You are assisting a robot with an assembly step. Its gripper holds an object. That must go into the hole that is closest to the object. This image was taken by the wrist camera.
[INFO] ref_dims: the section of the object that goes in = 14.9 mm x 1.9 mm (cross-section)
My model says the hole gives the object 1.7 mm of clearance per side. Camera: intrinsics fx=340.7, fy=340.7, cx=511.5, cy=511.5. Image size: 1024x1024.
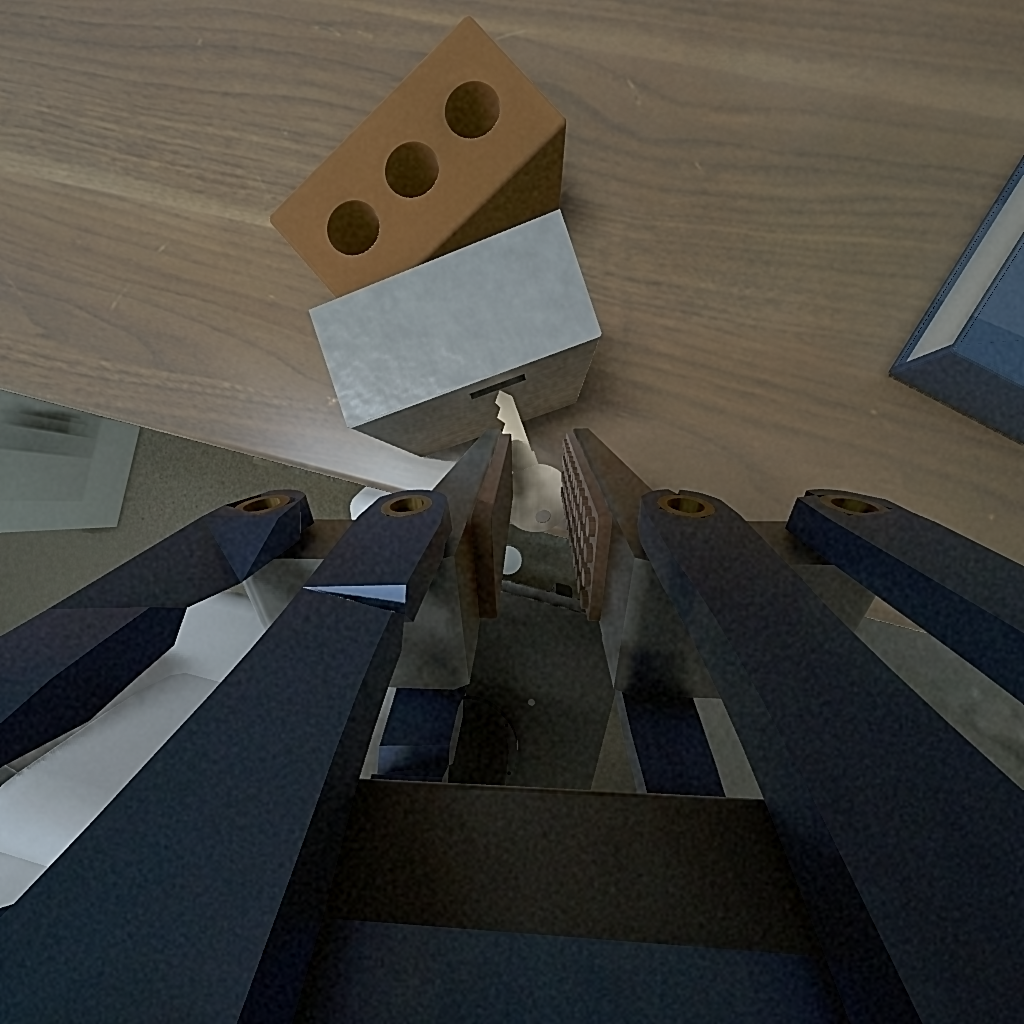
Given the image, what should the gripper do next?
It's lined up and straight, so slide it straight in.
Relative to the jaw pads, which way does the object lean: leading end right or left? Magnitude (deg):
Left, 19 degrees
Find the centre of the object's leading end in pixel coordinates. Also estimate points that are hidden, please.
(500, 391)
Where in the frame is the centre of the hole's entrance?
(497, 386)
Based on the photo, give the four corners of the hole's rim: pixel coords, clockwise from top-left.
(468, 394), (525, 373), (526, 379), (471, 399)
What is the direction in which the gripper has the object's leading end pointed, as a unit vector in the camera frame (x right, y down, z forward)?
[-0.32, -0.95, -0.02]
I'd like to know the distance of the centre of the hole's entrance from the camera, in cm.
11.3 cm
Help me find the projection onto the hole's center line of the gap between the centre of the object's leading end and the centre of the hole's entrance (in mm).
1.6 mm
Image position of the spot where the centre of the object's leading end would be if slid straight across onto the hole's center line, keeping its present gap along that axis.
(499, 391)
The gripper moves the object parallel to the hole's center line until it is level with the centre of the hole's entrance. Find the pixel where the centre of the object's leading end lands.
(498, 386)
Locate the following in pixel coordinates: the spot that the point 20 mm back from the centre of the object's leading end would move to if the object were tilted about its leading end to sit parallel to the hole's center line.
(520, 452)
